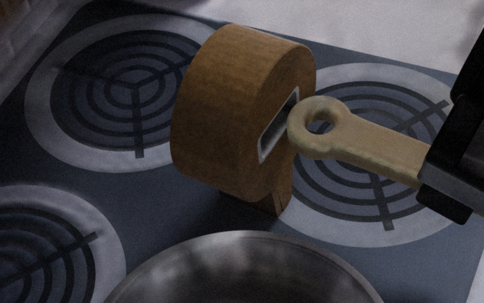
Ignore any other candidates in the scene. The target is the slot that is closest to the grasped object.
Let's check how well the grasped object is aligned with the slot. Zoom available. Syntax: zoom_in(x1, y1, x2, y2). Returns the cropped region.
zoom_in(200, 0, 410, 210)
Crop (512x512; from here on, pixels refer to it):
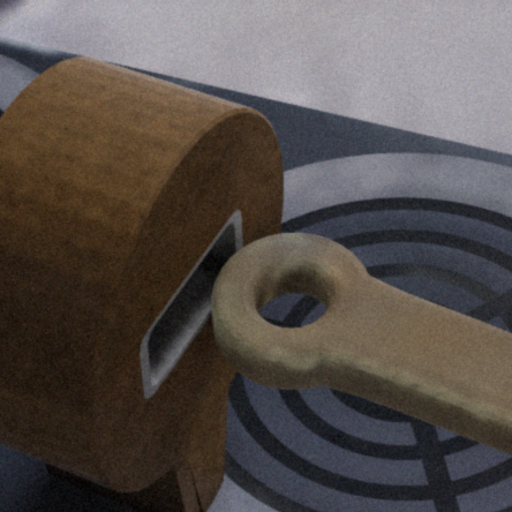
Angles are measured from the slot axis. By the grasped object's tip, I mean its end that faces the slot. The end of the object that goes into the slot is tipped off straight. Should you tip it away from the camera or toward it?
away
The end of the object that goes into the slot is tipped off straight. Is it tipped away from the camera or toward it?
toward
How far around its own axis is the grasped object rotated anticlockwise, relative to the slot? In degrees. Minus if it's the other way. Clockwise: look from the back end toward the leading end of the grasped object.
+7
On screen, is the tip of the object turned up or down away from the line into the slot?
up
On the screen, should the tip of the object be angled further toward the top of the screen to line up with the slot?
No
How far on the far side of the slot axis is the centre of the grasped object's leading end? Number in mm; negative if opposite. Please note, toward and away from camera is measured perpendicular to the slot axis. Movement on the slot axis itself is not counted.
+7.1
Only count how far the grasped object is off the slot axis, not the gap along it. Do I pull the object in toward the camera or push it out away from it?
Pull it in toward the camera, 7.1 mm.
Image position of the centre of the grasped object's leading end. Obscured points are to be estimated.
[221, 281]
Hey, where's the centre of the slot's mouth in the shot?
[193, 303]
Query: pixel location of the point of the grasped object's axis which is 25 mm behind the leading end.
[351, 334]
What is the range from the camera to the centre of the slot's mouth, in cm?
38.0 cm
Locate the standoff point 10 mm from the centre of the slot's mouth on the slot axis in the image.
[245, 322]
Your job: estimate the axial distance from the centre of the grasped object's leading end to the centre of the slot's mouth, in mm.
0.8 mm
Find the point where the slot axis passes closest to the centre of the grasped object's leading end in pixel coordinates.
[197, 305]
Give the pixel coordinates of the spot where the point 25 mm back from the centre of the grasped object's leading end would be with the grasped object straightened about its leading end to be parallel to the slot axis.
[352, 328]
